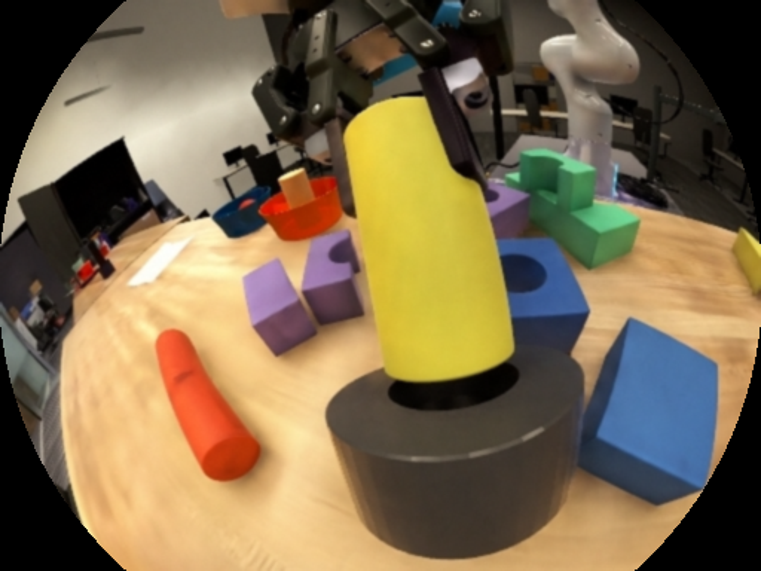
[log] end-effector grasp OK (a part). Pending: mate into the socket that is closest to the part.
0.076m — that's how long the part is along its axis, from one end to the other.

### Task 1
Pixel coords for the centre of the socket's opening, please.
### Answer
x=452, y=380
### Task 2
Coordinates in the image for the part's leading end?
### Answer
x=449, y=359
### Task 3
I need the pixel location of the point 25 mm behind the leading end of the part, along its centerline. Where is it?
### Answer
x=434, y=276
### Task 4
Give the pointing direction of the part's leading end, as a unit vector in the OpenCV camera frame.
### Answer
[0.19, 0.98, -0.06]
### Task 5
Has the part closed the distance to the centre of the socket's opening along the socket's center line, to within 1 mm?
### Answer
no
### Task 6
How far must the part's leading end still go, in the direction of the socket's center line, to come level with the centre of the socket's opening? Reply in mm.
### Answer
6.7 mm
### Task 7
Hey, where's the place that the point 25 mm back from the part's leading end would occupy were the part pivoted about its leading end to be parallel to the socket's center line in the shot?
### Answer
x=434, y=275
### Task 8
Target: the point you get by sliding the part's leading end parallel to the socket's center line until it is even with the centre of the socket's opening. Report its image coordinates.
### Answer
x=452, y=380
